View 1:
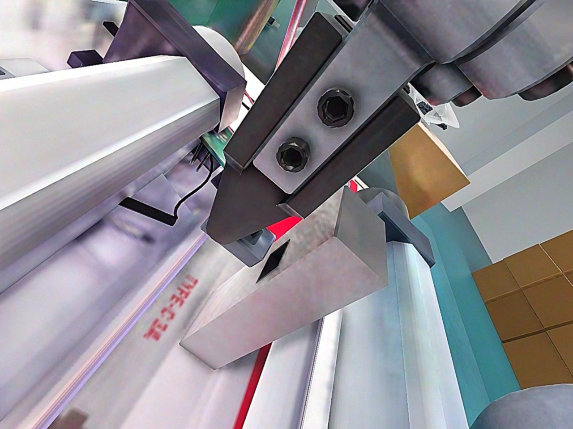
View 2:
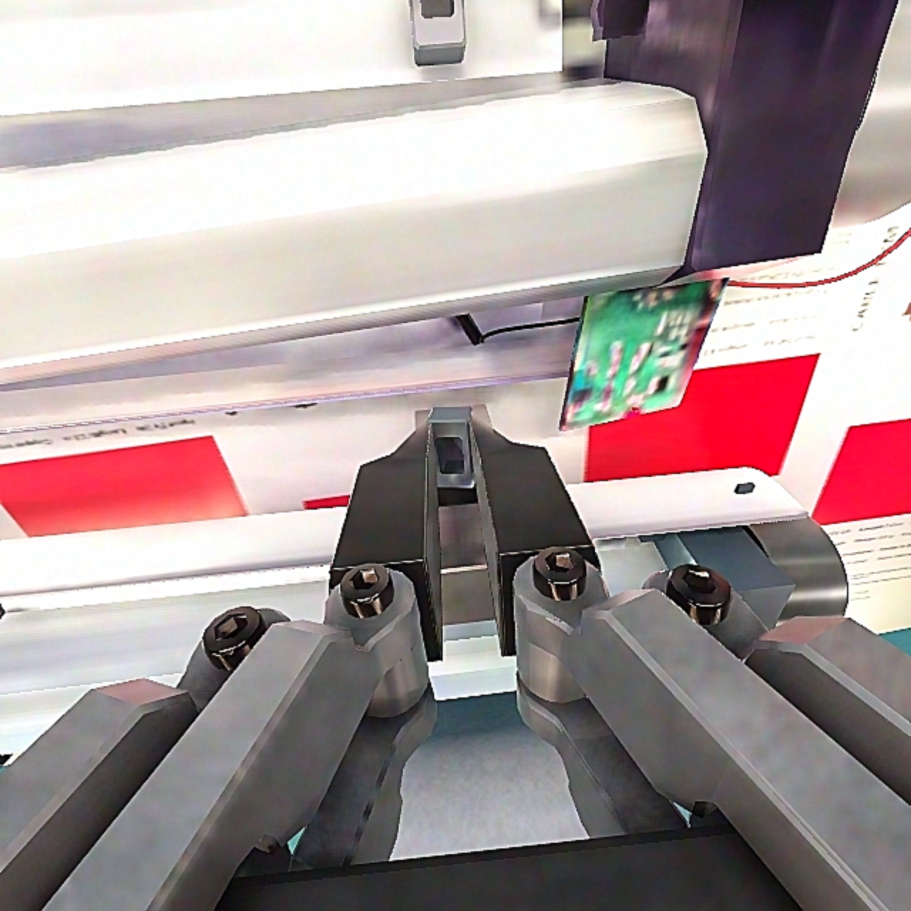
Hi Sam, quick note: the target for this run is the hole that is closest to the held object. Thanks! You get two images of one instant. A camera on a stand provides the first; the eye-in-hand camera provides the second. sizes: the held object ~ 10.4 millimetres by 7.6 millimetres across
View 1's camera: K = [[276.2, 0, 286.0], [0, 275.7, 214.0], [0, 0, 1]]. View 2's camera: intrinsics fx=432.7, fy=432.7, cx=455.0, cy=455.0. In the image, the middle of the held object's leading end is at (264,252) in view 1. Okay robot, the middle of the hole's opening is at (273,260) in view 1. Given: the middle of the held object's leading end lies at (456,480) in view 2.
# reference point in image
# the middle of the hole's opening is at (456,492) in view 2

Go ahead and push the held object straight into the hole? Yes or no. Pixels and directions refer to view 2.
No. Roll the held object 13.1° anticlockwise, as seen from its rear end. Then push it straight in.
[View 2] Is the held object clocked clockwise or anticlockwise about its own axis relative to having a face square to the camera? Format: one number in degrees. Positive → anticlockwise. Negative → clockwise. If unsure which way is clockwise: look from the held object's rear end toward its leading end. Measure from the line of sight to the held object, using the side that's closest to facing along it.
-11.5
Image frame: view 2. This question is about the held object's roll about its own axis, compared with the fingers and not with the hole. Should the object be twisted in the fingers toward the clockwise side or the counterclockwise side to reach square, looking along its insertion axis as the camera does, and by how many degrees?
the counterclockwise side, 11.1 degrees
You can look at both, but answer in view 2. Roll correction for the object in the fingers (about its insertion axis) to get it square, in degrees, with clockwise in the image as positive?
-11.1°
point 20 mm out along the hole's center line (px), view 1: (224,217)
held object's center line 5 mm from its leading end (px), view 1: (251,242)
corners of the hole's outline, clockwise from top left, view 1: (270,254), (288,240), (277,266), (257,280)
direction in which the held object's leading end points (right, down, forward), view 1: [0.74, 0.64, 0.19]
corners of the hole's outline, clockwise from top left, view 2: (432,484), (477,480), (481,501), (434,506)
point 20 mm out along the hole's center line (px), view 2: (451,426)
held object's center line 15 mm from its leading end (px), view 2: (451,430)
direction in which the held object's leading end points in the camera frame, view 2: [0.09, 0.86, 0.51]
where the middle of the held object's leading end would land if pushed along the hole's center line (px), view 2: (457,492)
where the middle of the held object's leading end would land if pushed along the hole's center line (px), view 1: (273,260)
